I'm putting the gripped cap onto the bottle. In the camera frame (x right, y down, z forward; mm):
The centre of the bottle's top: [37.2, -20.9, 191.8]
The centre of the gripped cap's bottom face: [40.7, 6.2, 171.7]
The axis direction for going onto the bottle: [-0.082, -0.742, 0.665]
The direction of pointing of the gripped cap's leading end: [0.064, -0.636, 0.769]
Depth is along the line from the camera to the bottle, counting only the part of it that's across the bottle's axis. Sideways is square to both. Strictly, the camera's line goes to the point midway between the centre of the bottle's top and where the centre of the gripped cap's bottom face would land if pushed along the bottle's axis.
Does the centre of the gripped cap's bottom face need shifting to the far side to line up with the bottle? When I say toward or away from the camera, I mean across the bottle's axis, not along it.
No
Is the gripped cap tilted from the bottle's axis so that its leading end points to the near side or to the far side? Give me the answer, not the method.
Far side
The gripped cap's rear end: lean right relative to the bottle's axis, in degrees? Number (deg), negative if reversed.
-5
